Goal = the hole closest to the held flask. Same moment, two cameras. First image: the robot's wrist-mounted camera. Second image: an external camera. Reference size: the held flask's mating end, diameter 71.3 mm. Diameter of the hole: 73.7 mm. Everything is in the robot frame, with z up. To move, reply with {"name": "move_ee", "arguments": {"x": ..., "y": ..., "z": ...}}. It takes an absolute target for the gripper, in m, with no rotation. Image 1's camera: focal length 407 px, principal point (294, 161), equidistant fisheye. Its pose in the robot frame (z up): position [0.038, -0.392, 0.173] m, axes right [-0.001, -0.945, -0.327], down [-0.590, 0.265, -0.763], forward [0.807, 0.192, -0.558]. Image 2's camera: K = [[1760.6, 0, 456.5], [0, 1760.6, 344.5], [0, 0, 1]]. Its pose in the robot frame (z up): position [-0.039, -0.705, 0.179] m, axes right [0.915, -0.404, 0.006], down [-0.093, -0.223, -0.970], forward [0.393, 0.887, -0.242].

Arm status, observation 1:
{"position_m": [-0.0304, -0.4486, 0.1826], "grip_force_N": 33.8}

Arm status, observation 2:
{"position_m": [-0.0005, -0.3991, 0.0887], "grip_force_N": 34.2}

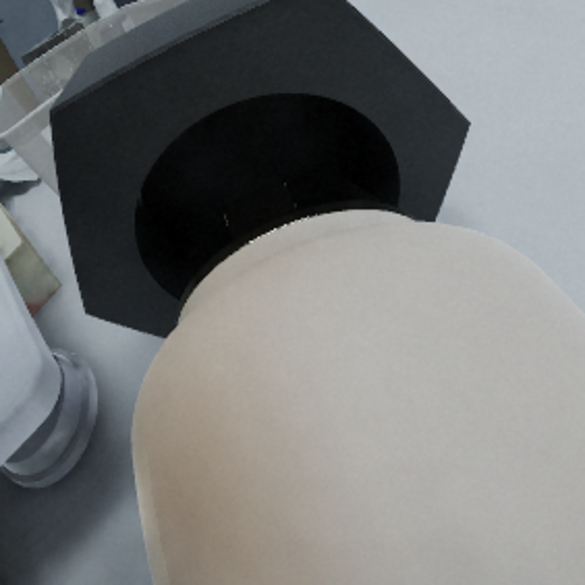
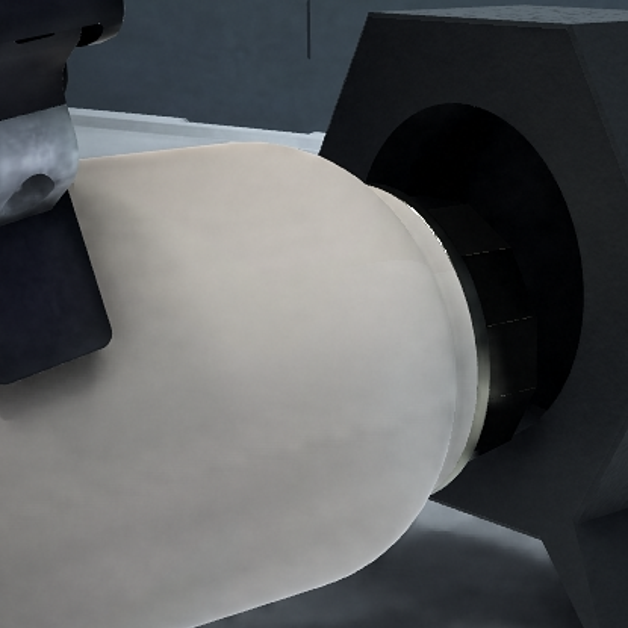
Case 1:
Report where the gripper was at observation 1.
[-0.0304, -0.4486, 0.1826]

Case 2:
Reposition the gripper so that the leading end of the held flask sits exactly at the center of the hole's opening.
{"name": "move_ee", "arguments": {"x": 0.0036, "y": -0.3987, "z": 0.1005}}
